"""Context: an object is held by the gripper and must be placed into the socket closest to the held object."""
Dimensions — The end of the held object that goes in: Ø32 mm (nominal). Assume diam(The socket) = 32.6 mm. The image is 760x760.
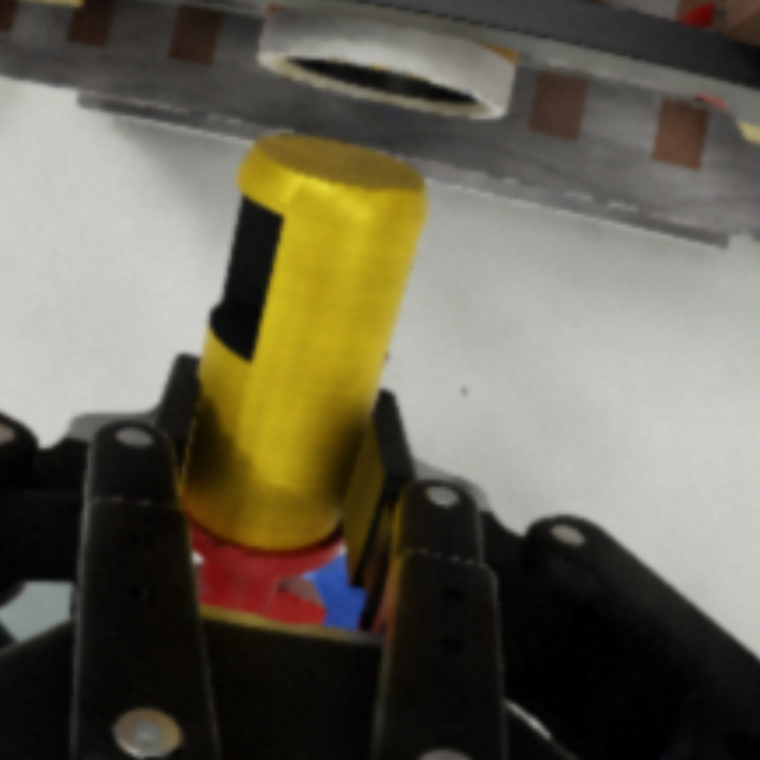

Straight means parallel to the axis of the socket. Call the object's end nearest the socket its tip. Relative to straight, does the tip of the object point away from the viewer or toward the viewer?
toward
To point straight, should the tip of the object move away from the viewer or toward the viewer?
away
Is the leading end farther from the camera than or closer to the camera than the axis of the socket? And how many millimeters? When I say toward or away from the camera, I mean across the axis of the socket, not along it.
Hard to tell from this view: probably between 3.0 mm closer and 16.0 mm farther. I'd look again from closer, or from another side.
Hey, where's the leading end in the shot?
(340,160)
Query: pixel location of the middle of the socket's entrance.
(381,85)
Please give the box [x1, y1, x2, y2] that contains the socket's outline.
[275, 57, 486, 110]
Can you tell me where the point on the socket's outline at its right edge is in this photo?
(487,109)
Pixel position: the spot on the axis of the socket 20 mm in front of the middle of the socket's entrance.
(354,206)
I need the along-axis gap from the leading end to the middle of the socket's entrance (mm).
13.3 mm
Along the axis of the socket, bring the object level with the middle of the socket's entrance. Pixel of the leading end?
(357,81)
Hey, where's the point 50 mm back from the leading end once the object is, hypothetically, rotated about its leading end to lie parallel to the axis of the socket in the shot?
(275,452)
